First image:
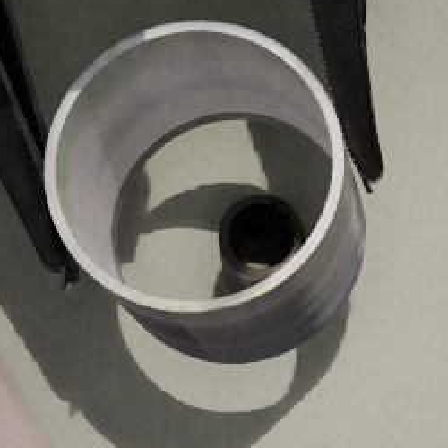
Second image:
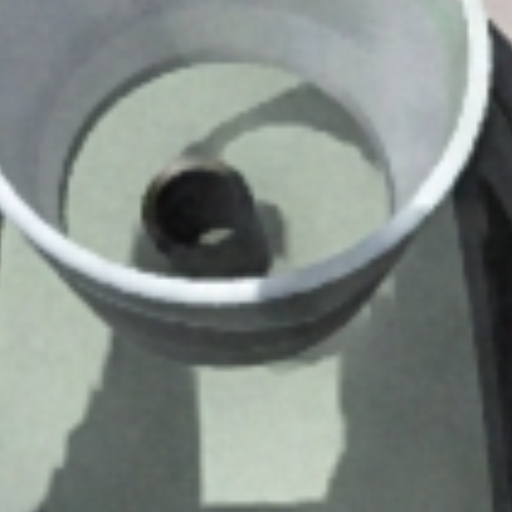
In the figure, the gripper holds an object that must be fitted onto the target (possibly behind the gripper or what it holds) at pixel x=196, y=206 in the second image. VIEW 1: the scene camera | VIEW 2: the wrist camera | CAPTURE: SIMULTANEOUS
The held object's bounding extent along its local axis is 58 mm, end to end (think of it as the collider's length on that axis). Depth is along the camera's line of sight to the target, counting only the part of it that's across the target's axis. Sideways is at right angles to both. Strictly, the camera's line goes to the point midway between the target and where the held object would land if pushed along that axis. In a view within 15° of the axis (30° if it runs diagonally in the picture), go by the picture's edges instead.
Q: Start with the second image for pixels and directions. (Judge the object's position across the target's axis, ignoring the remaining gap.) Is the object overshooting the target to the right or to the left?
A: right
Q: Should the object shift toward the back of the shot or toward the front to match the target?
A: Toward the back
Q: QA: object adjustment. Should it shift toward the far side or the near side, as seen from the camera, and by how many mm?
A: Far side, 2.6 mm
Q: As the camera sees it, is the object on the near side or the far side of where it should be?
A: the near side
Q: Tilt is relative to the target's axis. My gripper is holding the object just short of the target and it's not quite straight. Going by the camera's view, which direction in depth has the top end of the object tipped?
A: Toward the camera
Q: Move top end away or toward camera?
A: away
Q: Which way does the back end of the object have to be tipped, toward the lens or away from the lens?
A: Away from the lens
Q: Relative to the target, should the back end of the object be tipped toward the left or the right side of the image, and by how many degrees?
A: Toward the left side, 5 degrees
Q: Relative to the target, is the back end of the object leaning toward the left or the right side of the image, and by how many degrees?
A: Toward the right side, 5 degrees
